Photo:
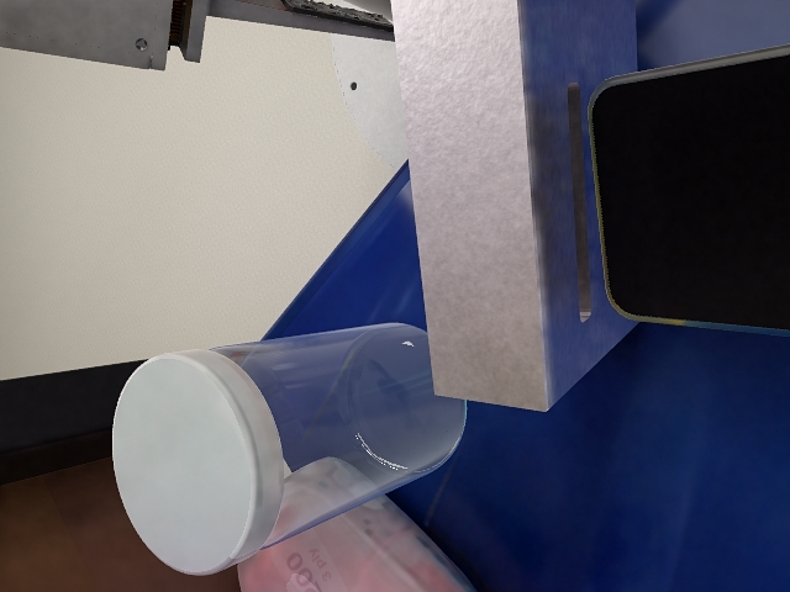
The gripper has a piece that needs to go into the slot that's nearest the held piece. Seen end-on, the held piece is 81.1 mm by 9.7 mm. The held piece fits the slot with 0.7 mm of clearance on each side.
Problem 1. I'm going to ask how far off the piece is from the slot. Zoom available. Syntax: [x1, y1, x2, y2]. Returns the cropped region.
[400, 0, 790, 390]
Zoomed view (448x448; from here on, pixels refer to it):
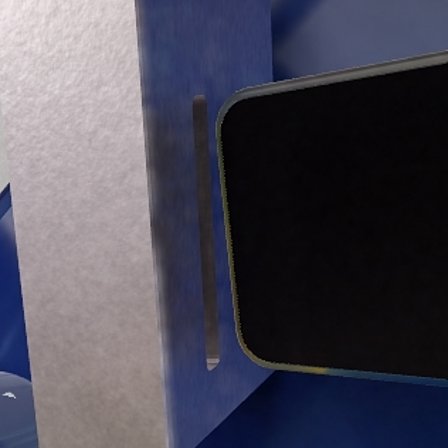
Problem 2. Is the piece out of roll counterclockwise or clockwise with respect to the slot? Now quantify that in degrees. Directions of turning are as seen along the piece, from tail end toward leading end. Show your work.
Across its leading end, its midline runs from [219, 113] to [243, 345]
Matched to the slot, that would run from [220, 113] to [242, 345]
So it's rolled about 1° counterclockwise
Answer: counterclockwise, 1 degree
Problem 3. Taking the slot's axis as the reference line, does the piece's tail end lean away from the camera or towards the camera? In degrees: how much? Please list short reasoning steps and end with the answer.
If it were straight, the piece would be seen about 70° from end-on
It's seen about 56° from end-on
Its tail end leans 70 - 56 = 14° towards the camera, so its leading end points away from the camera
Answer: towards, 14 degrees
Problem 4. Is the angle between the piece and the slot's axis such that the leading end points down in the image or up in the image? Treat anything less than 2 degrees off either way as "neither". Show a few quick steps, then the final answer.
Leading end at [232, 233]
50 mm back along its center line: [402, 226]
If it were straight, that would be at [418, 228]
The difference has a component of 2.0 px up in the image
At about 3.92 px/mm, that's 2.0 / 3.92 = 0.5 mm
Its tail end leans asin(0.5 / 50) = 1° that way, so its leading end points down in the image
Answer: neither
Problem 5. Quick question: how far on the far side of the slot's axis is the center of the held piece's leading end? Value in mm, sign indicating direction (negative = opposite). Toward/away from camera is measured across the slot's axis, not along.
2.0
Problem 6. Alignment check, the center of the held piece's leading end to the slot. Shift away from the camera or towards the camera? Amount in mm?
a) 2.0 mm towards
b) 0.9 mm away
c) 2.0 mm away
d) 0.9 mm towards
a
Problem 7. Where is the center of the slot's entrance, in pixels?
[206, 237]
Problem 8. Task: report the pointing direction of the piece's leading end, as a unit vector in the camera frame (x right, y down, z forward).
[-0.64, -0.07, 0.76]
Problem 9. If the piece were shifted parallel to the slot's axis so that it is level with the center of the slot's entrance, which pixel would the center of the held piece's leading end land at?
[209, 233]
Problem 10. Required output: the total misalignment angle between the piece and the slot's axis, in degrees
14 degrees
